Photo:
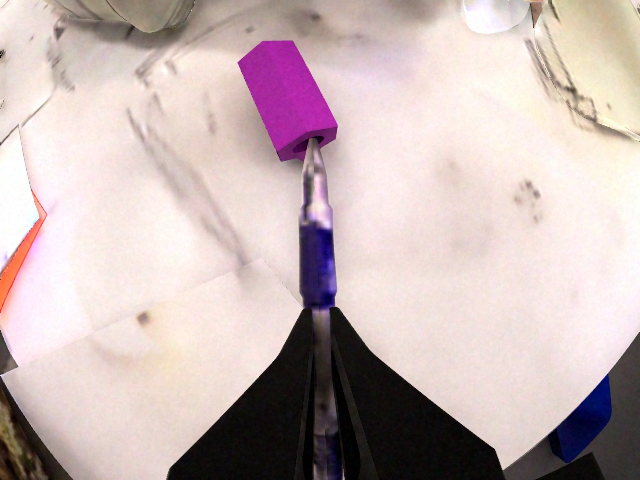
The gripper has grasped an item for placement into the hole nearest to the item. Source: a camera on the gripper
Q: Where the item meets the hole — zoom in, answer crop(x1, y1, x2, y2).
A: crop(280, 110, 430, 260)
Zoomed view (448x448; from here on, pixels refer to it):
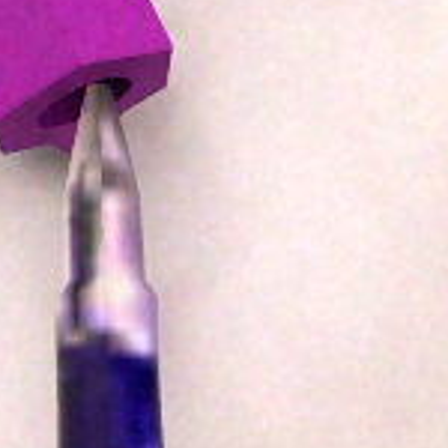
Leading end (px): (98, 87)
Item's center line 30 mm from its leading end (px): (108, 330)
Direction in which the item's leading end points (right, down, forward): [-0.04, -1.00, 0.03]
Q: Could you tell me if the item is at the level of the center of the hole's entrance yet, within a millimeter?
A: Yes
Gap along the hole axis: 0.8 mm
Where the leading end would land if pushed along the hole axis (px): (95, 81)
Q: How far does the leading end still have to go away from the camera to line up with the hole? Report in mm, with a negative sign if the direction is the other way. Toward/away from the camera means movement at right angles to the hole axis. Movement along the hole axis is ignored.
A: +6.2
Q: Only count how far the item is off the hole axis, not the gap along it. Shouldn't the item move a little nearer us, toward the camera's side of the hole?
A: No
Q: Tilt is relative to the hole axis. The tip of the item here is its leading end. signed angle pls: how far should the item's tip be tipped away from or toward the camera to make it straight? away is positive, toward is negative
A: -3°
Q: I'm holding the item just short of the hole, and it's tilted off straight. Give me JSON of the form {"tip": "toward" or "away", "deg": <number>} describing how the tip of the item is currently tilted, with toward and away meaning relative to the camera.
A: {"tip": "away", "deg": 3}
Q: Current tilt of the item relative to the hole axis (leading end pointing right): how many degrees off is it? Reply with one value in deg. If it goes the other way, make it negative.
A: +21
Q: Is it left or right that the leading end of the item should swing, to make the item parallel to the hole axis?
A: Left
